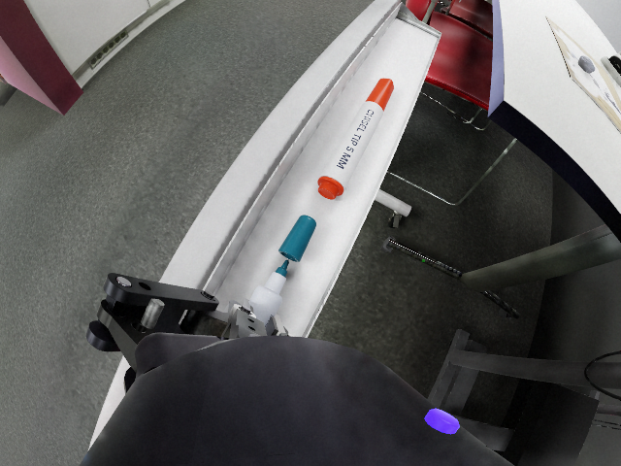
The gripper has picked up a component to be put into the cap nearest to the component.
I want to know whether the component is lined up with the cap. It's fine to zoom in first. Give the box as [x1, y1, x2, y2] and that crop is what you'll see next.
[240, 210, 340, 310]
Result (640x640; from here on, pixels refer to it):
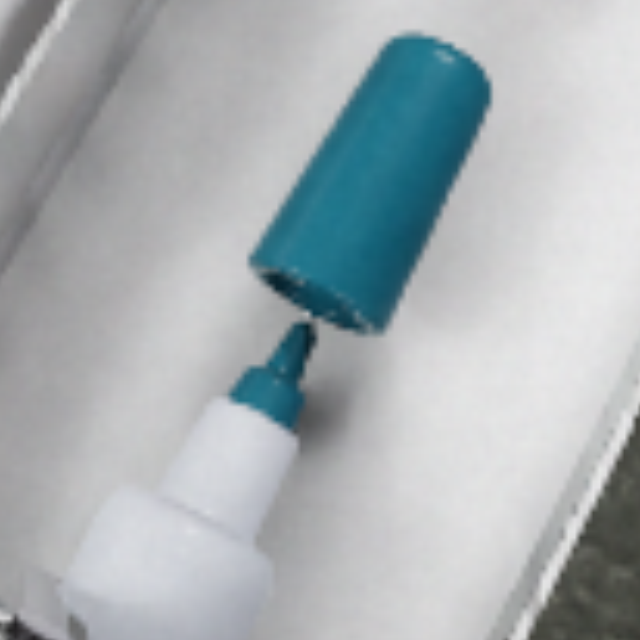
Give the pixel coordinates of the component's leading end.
(313, 316)
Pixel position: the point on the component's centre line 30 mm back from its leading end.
(172, 575)
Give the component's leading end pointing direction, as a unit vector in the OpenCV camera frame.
[0.45, -0.84, 0.32]
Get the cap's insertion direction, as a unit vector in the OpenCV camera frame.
[0.45, -0.85, 0.28]
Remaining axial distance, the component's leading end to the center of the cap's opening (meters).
0.001 m
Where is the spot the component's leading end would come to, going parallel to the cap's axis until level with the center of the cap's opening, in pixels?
(318, 305)
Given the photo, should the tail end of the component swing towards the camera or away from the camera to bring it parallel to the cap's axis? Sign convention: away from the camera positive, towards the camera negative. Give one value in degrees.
2
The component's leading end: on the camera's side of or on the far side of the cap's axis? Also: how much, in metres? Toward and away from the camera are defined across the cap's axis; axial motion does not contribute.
Can't tell exactly from this view: probably between 0.006 m to the camera's side and 0.010 m to the far side. I'd look again from closer, or from another side.
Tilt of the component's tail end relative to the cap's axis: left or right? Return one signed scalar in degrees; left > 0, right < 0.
0
